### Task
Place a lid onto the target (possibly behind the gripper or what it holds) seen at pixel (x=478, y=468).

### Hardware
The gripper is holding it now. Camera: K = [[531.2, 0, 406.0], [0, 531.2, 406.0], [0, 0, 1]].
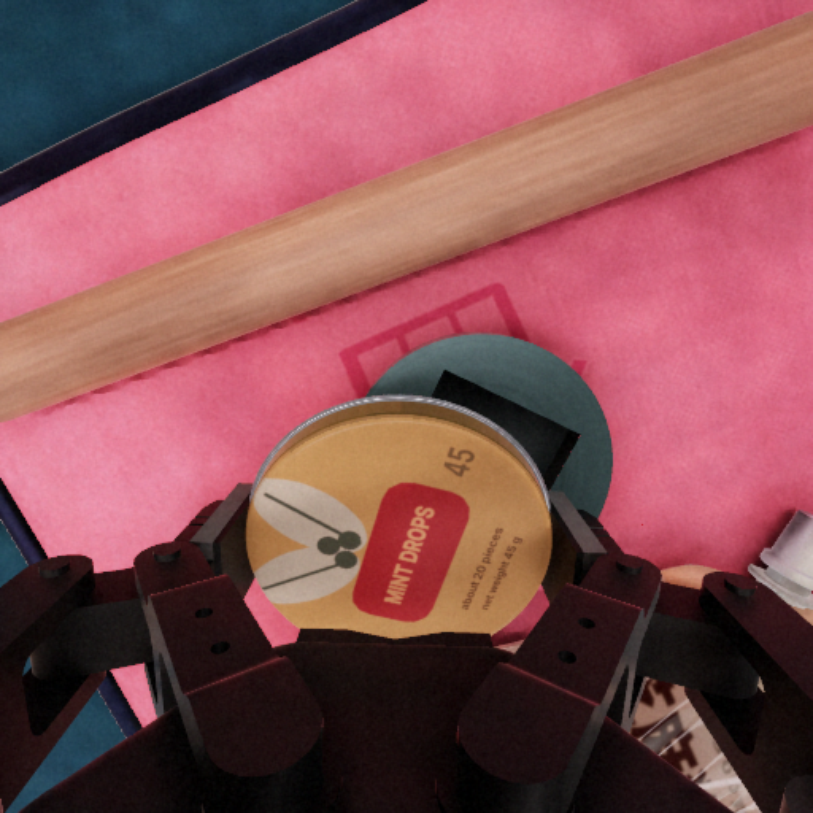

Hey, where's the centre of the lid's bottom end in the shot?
(399,530)

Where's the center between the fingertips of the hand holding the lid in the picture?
(400,515)

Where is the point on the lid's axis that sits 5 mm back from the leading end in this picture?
(398,543)

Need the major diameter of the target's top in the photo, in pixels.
270 px

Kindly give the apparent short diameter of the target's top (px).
256 px

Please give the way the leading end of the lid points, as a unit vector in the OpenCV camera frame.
[0.01, -0.42, 0.91]

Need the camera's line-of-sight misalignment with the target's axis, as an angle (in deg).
19°

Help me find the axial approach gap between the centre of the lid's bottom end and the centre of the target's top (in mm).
11.8 mm

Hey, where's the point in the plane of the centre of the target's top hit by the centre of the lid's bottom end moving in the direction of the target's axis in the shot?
(400,513)

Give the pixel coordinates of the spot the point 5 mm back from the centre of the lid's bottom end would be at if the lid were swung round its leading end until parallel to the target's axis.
(398,539)

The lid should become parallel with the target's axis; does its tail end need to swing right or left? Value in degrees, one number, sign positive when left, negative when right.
-2

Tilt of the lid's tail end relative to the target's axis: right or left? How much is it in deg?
left, 2°

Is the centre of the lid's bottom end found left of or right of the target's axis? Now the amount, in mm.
left, 23.3 mm

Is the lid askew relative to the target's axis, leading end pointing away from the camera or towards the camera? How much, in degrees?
towards, 14°

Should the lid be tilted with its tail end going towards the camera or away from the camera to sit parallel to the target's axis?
towards

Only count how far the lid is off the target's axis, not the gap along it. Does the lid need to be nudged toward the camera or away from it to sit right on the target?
Toward it
